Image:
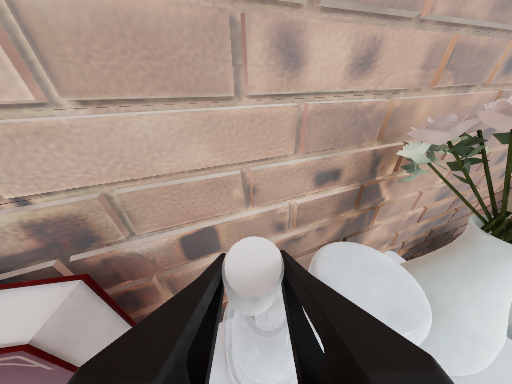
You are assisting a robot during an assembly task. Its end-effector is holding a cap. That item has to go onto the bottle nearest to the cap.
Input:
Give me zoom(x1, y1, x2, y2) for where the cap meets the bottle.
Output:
zoom(180, 200, 320, 340)
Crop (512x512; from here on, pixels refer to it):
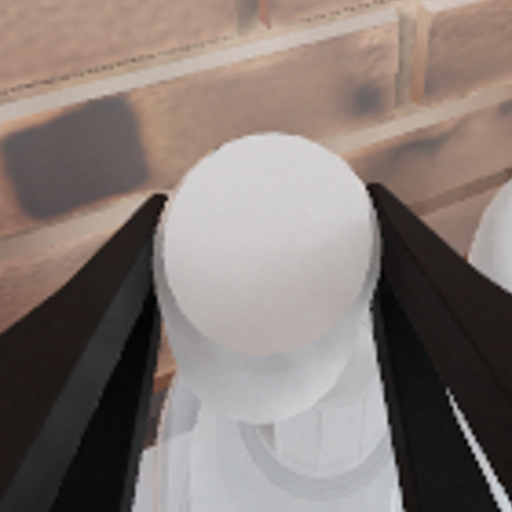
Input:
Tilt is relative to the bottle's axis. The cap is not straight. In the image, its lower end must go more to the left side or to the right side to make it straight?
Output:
right
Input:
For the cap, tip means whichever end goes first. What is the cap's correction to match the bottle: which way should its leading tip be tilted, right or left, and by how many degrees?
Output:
Right, 3.8 degrees
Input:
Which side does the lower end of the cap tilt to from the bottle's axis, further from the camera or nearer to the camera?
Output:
further
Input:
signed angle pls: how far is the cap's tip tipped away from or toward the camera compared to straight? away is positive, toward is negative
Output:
+11.3°
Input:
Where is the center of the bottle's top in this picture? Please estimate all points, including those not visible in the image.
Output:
[318, 314]
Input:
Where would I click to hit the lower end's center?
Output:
[264, 298]
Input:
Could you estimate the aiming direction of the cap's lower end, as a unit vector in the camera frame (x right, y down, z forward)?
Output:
[-0.03, 0.74, 0.67]
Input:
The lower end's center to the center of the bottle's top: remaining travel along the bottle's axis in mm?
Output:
5.7 mm
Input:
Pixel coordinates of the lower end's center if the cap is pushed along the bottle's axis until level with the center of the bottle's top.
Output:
[266, 315]
